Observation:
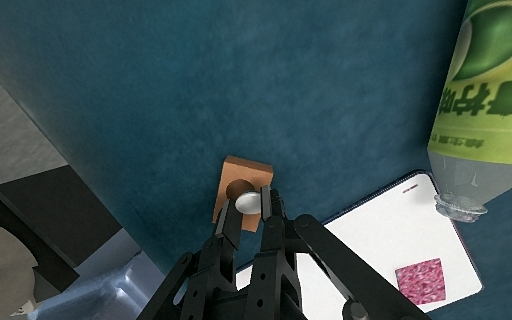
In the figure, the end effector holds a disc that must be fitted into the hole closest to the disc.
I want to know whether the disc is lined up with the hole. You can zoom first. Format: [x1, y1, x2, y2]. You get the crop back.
[210, 140, 310, 240]
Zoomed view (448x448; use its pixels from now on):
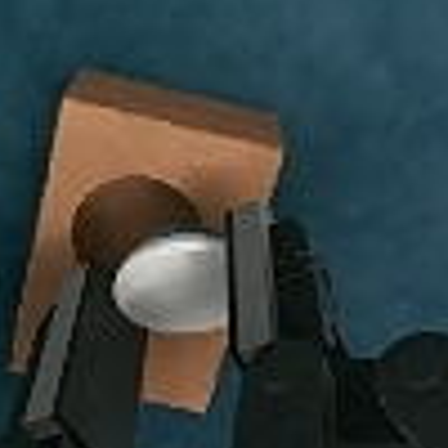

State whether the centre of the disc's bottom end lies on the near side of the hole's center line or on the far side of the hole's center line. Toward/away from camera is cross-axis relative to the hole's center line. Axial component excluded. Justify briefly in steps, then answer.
Leading end at [184, 255], hole at [137, 236]
Gap along the axis ≈ 15.0 mm
Pushed straight in, it lands at [187, 220]
Its miss has a component of 23.4 px to the near side
Scale that way ≈ 4.01 px/mm
Offset = 23.4 / 4.01 = 5.8 mm
Final answer: near side

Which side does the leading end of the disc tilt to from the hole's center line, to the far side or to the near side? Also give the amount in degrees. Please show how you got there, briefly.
Leading end at [184, 255]
10 mm back along its center line: [187, 297]
If it were straight, that would be at [182, 282]
The difference has a component of 16.7 px to the far side
At about 4.57 px/mm, that's 16.7 / 4.57 = 3.7 mm
Its rear end leans asin(3.7 / 10) = 22° that way, so its leading end points to the near side
Final answer: near side, 22 deg
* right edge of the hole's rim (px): [202, 246]
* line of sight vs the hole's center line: 29 deg
